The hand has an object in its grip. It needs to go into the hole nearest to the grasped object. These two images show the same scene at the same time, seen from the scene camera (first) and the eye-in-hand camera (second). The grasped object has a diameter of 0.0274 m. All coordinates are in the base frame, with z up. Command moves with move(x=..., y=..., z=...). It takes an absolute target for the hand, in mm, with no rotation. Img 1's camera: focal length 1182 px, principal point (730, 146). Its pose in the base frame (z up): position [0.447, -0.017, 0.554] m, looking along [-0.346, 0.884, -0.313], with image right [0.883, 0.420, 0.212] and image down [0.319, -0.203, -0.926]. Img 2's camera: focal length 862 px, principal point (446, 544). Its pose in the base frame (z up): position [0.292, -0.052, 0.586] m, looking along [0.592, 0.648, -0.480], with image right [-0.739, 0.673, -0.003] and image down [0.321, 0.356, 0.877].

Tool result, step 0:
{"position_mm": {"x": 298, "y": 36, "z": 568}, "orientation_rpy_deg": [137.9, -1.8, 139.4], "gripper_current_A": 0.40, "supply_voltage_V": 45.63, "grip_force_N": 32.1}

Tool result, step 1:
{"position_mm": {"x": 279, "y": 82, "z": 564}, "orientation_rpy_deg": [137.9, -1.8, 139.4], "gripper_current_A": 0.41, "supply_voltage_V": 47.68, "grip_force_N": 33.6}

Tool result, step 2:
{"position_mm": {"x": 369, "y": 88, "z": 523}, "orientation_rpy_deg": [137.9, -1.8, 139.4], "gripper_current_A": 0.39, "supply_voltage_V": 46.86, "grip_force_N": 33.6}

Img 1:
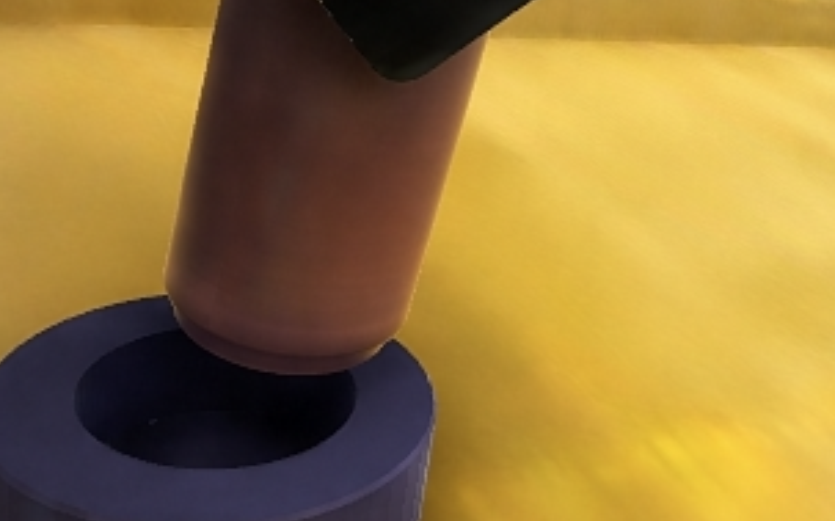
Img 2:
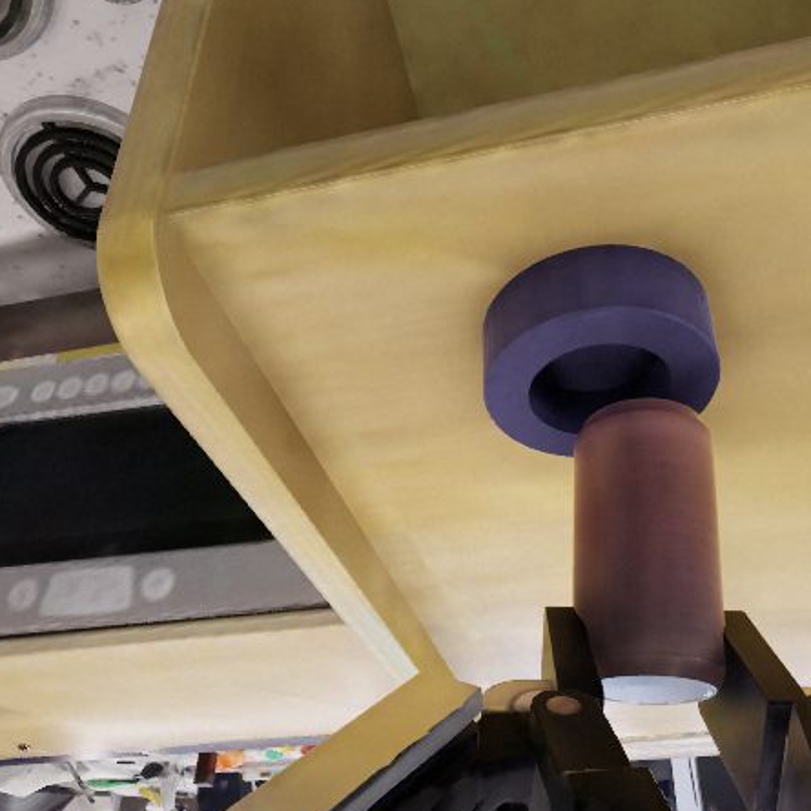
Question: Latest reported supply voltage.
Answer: 46.86 V
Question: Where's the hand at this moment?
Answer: {"x": 369, "y": 88, "z": 523}
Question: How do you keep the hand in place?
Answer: move(x=369, y=88, z=523)
